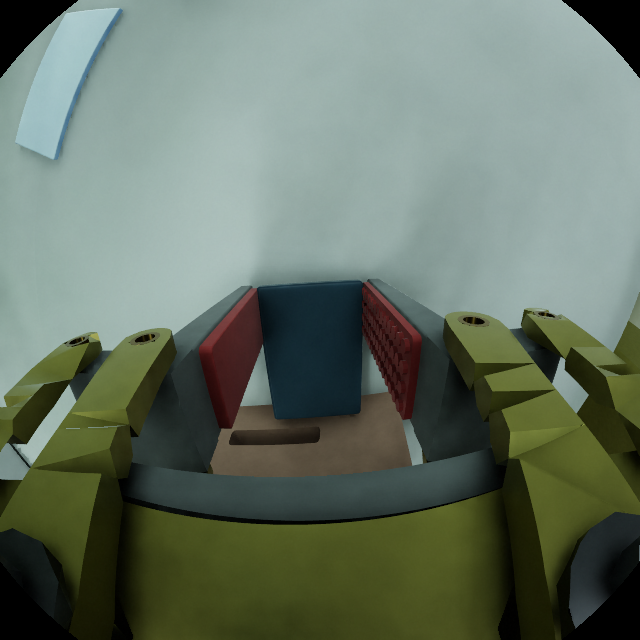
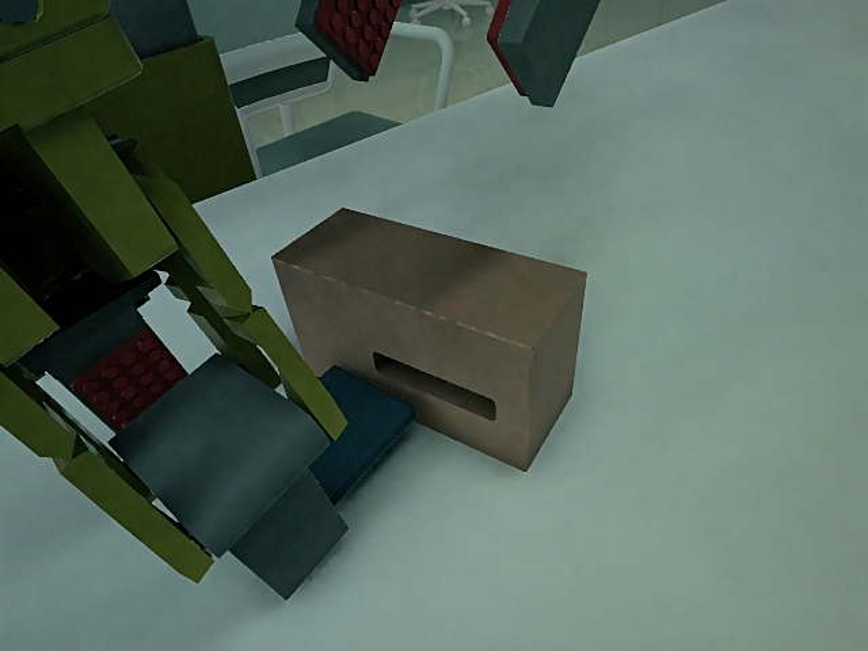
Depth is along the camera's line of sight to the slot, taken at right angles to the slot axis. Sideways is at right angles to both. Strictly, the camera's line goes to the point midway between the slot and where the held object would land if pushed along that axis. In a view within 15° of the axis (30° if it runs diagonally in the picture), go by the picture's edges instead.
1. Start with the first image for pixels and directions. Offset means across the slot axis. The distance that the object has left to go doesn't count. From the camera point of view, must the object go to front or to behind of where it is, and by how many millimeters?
To front, 0.8 mm

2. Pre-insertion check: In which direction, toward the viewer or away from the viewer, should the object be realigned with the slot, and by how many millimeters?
Toward the viewer, 0.8 mm

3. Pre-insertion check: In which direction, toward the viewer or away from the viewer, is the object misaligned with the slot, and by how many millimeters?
Away from the viewer, 0.8 mm

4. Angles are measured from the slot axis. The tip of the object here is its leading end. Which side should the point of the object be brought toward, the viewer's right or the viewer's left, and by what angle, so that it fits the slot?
The viewer's right, 10°

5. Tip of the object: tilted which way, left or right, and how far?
10° to the left

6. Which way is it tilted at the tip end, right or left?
left

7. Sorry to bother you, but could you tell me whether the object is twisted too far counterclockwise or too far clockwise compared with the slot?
Counterclockwise

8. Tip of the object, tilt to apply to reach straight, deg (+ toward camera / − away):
-4°

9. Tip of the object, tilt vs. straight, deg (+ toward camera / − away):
4°

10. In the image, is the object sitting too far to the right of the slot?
Yes

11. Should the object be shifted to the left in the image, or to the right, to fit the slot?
It should be shifted to the left.
